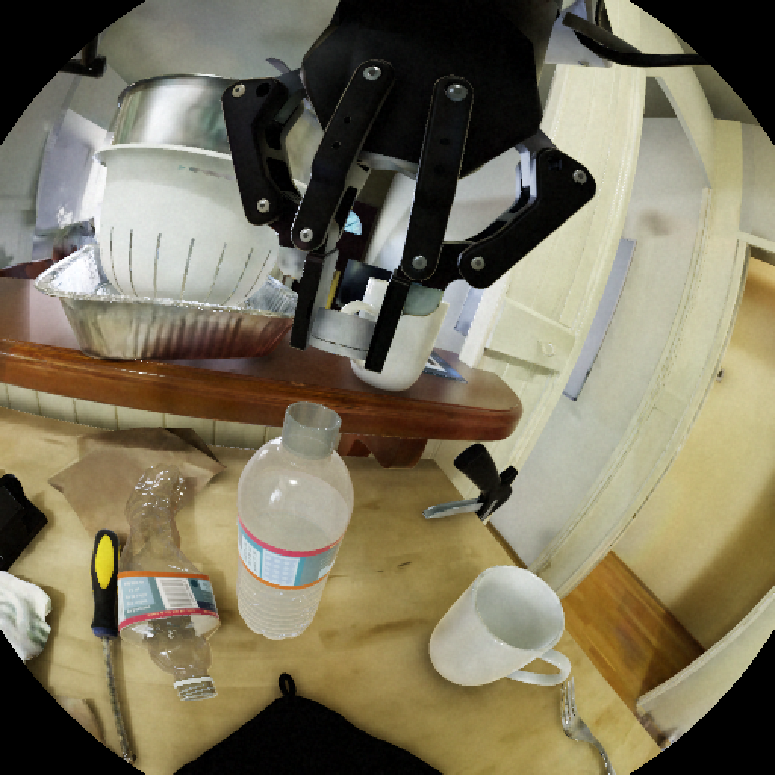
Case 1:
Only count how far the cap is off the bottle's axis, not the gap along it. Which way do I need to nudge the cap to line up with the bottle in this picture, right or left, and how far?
Left, 3.5 mm
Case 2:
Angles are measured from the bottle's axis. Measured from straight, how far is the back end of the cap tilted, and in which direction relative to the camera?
10°, away from the camera
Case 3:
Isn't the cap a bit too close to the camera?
Yes
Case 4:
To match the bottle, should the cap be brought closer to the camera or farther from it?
Farther
